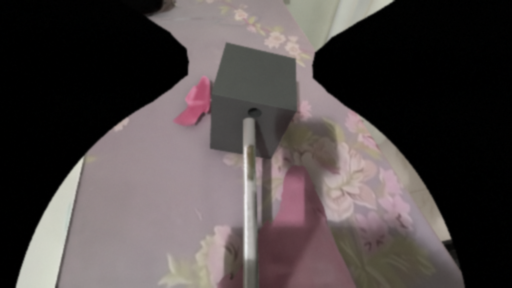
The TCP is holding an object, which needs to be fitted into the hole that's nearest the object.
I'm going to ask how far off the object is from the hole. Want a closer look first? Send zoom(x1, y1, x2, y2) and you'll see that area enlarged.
zoom(190, 80, 290, 180)
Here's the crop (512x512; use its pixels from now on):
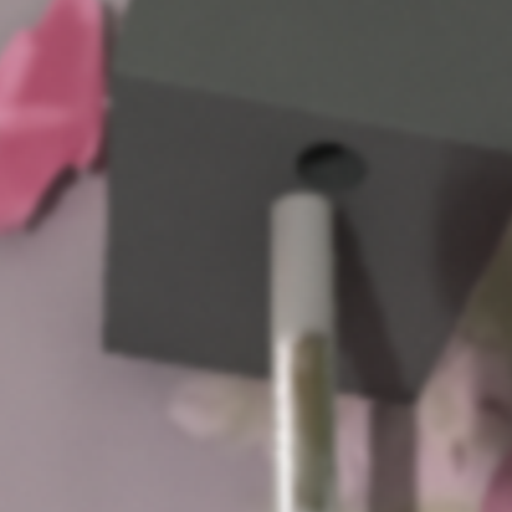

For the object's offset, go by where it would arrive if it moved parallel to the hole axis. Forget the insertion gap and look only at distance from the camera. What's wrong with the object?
Too far from the camera.

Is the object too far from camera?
Yes

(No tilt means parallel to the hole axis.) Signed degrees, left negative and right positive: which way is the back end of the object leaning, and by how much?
+7.3°

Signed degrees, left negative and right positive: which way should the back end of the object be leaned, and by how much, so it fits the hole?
-7.3°

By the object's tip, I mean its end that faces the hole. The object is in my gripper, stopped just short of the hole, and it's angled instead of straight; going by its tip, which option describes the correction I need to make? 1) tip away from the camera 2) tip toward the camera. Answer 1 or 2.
1

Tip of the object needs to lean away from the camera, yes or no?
Yes

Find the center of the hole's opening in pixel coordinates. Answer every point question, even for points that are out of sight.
(331, 168)

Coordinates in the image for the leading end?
(302, 206)

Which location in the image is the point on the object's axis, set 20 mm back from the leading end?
(304, 346)

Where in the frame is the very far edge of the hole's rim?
(328, 191)

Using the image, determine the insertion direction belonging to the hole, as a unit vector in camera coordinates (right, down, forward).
[0.09, -0.83, 0.55]

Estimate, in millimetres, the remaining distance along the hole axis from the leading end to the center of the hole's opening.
6 mm

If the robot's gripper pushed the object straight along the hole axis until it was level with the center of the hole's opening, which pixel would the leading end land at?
(306, 175)
